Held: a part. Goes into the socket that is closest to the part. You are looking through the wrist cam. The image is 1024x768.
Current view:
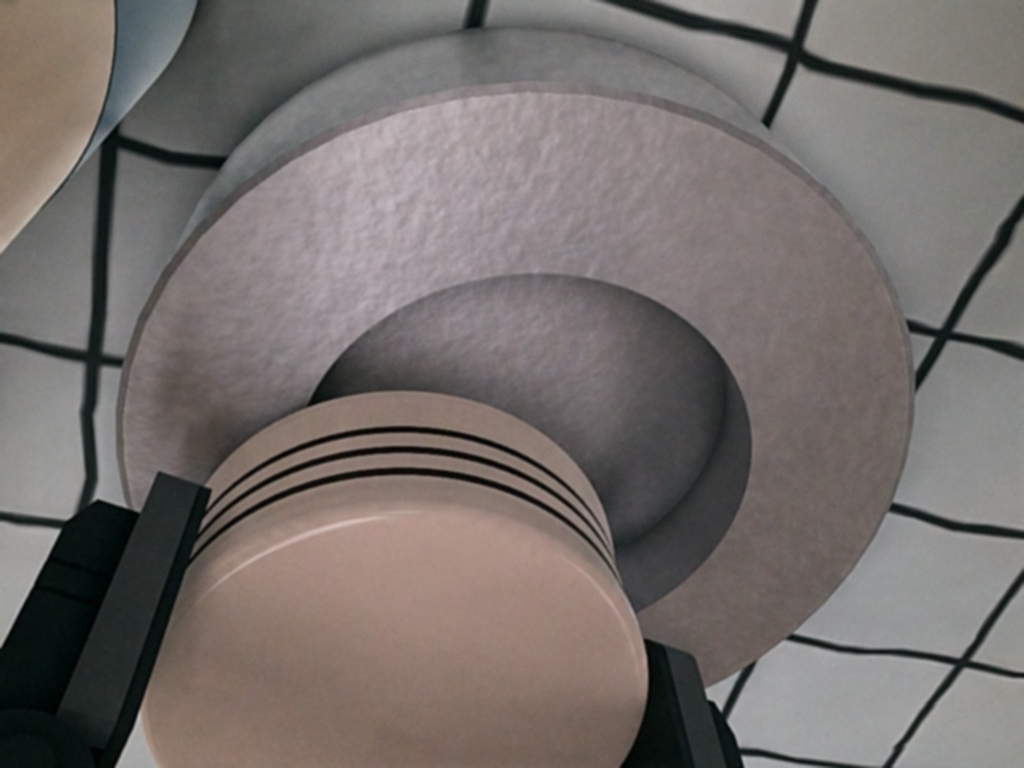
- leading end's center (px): (401, 577)
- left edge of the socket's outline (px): (294, 494)
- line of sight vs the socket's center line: 37.8 degrees
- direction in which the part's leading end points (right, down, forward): [-0.09, -0.47, 0.88]
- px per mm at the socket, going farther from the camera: 5.4
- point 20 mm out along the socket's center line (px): (539, 574)
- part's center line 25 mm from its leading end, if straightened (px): (397, 714)
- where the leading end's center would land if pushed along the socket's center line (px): (402, 553)

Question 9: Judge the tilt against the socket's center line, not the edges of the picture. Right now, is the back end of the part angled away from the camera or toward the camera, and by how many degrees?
Toward the camera, 3.5 degrees

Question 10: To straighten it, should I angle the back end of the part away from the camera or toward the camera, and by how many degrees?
Away from the camera, 3.5 degrees

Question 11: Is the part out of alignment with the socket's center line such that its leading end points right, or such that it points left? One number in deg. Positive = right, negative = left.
-1.1

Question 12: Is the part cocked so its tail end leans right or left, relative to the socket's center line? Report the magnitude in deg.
right, 1.1 degrees

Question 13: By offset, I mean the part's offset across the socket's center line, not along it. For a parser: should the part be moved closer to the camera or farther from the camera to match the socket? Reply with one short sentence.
It should be moved closer to the camera.
